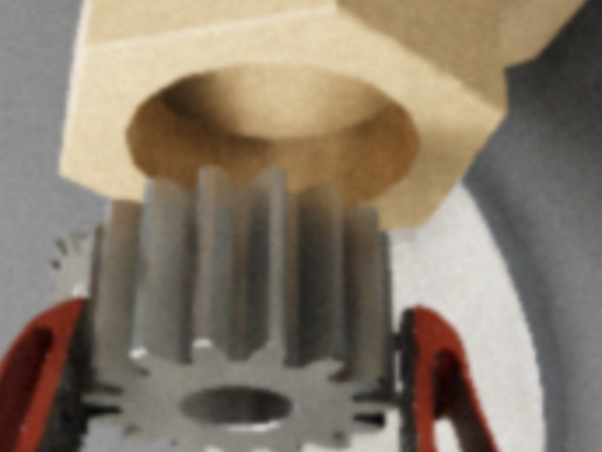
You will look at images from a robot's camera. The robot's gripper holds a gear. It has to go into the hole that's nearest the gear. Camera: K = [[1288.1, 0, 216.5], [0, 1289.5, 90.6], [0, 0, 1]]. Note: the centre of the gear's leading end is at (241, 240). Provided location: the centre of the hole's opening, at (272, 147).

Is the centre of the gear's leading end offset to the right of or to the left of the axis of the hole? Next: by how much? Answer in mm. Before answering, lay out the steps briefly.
Leading end at (241, 240), hole at (272, 147)
Gap along the axis ≈ 13.3 mm
Pushed straight in, it lands at (244, 162)
Its miss has a component of 27.0 px left
Scale that way ≈ 6.73 px/mm
Offset = 27.0 / 6.73 = 4.0 mm
Answer: 4.0 mm left
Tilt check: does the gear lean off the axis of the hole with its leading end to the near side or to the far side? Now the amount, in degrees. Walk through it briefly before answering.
Leading end at (241, 240)
20 mm back along its center line: (238, 371)
If it were straight, that would be at (237, 372)
The difference has a component of 0.8 px to the near side
At about 2.81 px/mm, that's 0.8 / 2.81 = 0.3 mm
Its tail end leans asin(0.3 / 20) = 1° that way, so its leading end points to the far side
Answer: 1° to the far side
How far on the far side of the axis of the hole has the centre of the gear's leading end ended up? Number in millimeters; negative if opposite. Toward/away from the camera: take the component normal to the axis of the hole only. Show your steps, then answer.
Leading end at (241, 240), hole at (272, 147)
Gap along the axis ≈ 13.3 mm
Pushed straight in, it lands at (244, 162)
Its miss has a component of 15.3 px to the far side
Scale that way ≈ 3.5 px/mm
Offset = 15.3 / 3.5 = 4.4 mm
Answer: 4.4
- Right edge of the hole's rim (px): (419, 152)
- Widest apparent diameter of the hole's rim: 296 px
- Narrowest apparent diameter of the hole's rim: 154 px
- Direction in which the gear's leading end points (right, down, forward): [0.04, -0.82, 0.57]
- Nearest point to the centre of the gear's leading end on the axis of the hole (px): (270, 227)
